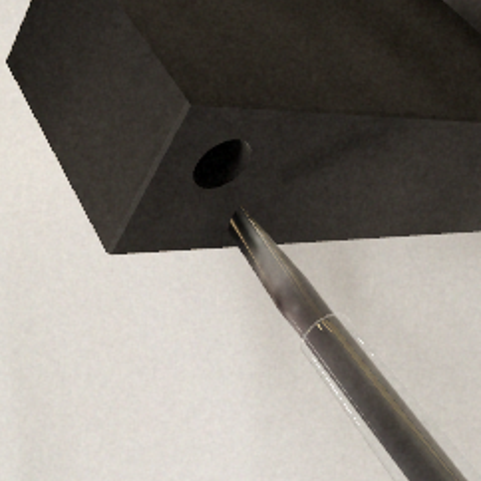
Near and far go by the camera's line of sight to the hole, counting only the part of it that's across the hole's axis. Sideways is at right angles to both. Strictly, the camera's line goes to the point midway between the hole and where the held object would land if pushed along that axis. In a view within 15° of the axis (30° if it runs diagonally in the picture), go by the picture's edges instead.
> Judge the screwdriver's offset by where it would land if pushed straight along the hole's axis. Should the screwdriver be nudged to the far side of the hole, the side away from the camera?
No

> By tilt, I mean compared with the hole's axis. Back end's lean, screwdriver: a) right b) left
a
